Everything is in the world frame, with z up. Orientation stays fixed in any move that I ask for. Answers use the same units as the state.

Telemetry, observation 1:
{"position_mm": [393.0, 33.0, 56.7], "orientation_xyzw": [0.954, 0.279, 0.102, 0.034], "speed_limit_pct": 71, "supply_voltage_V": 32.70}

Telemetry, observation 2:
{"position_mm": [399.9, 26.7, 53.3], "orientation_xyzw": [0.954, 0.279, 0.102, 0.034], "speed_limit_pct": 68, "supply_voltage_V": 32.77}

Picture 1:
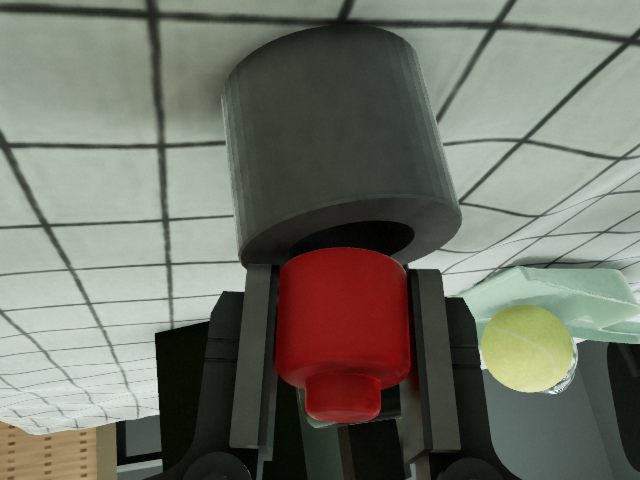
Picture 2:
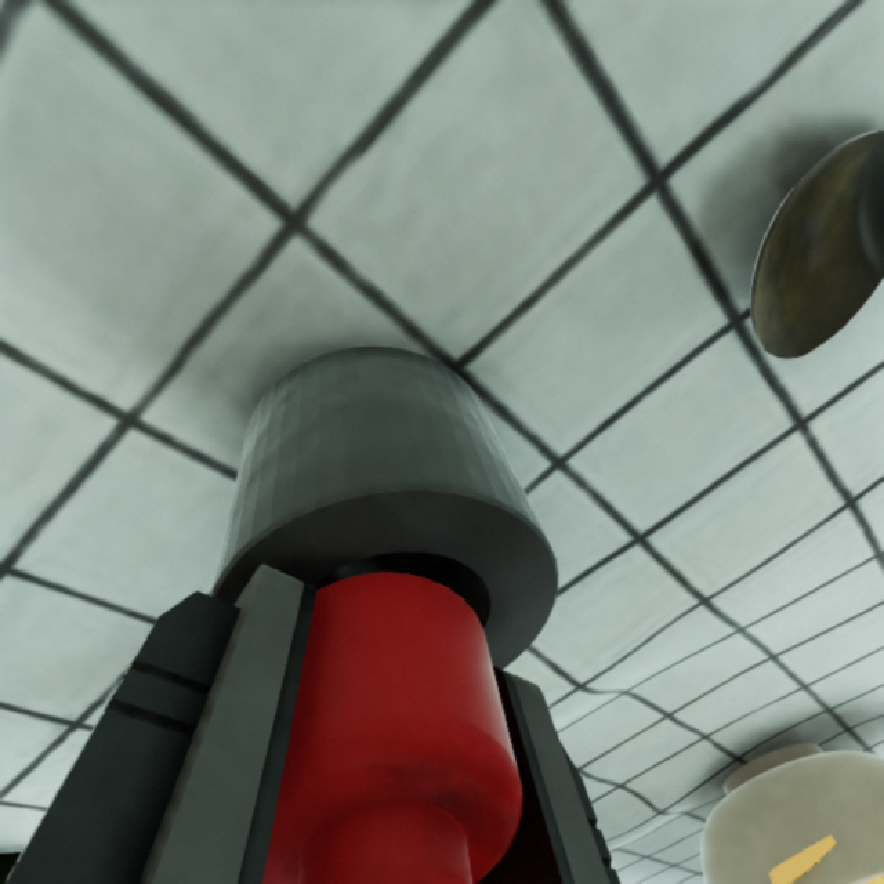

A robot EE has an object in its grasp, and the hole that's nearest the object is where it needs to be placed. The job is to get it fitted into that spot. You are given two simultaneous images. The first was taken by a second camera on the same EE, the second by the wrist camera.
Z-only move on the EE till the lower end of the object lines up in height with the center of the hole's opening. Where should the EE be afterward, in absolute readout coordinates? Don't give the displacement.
[399.9, 26.7, 46.6]
